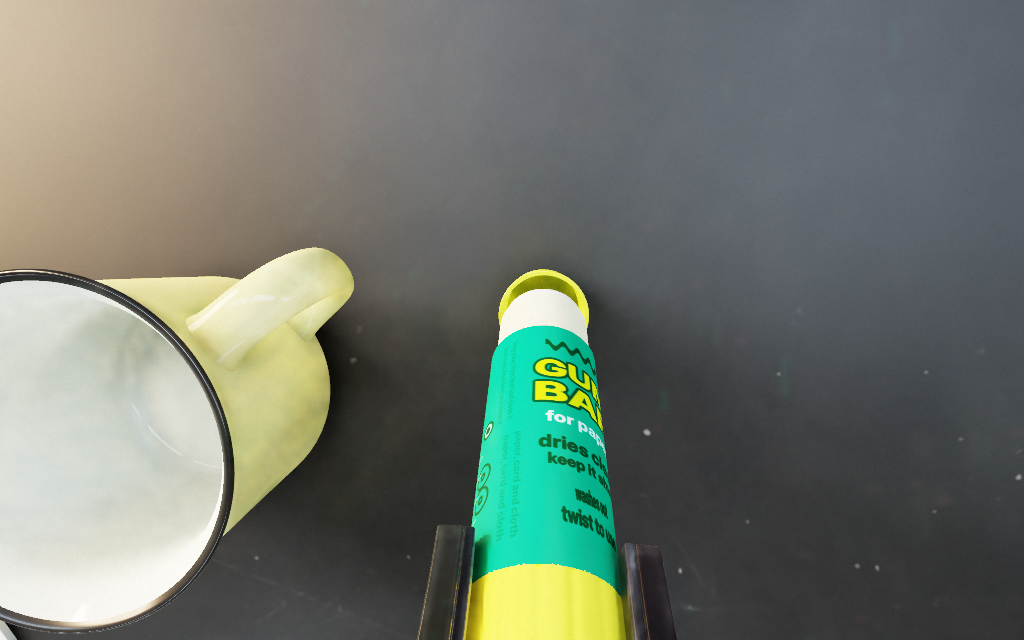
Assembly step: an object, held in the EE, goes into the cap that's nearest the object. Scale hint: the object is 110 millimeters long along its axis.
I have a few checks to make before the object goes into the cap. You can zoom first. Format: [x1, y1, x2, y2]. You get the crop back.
[350, 60, 880, 590]
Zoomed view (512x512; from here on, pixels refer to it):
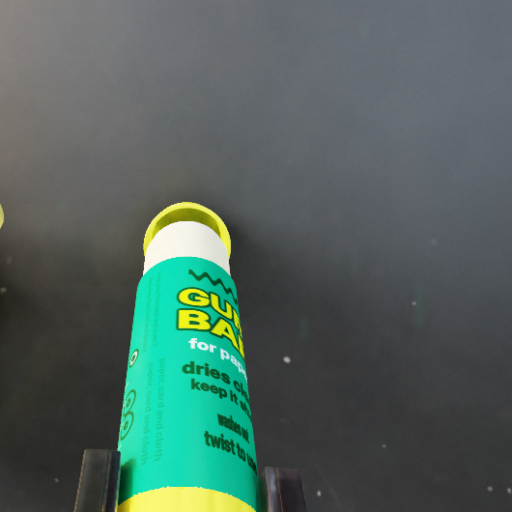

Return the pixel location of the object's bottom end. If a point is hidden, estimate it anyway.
(186, 251)

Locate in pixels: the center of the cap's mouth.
(186, 247)

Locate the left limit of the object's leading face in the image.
(149, 251)

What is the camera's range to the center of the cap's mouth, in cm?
19.0 cm

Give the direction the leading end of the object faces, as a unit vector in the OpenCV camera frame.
[0.05, -0.57, 0.82]

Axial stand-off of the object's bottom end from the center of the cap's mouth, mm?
Unclear when looking along the axis: probably 0 to 18 mm. A side view would help.

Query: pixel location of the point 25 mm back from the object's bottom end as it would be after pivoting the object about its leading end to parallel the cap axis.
(187, 261)

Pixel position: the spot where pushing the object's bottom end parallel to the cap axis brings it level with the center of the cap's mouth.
(186, 248)

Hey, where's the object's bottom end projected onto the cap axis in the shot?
(187, 250)

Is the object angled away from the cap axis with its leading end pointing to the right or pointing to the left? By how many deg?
Right, 0.3°

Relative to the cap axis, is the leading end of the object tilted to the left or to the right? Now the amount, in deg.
Right, 0.3°

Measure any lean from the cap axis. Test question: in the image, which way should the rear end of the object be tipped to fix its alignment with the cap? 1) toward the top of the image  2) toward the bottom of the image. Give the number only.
1

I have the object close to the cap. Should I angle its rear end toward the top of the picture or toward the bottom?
Top

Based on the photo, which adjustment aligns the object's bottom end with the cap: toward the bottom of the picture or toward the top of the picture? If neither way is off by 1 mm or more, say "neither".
neither

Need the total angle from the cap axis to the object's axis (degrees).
28.0°
